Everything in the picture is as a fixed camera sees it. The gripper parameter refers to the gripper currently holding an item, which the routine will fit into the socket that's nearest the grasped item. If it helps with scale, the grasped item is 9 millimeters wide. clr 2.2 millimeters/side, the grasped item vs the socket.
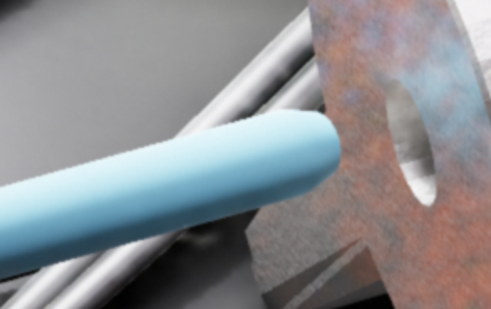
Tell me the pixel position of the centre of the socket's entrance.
[411, 142]
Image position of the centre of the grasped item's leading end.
[320, 144]
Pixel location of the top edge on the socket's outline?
[392, 78]
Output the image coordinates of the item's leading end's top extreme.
[309, 108]
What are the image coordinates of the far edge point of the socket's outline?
[393, 147]
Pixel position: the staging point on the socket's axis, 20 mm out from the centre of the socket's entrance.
[227, 195]
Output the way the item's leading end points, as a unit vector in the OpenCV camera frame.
[0.75, -0.21, 0.62]
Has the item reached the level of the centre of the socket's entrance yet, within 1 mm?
No
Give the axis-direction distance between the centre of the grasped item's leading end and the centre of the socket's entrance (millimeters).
7.3 mm
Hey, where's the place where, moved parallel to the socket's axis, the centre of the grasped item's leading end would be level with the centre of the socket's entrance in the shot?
[385, 125]
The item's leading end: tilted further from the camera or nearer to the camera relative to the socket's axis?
Further
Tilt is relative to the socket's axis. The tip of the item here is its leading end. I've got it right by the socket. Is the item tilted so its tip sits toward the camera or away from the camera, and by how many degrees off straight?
Tip away from the camera, 21°
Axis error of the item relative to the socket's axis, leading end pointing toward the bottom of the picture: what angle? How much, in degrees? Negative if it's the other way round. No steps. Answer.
0
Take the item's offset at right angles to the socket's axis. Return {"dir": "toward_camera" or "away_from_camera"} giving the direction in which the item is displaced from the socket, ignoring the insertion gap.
{"dir": "away_from_camera"}
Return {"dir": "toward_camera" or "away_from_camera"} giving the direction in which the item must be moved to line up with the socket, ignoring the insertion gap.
{"dir": "toward_camera"}
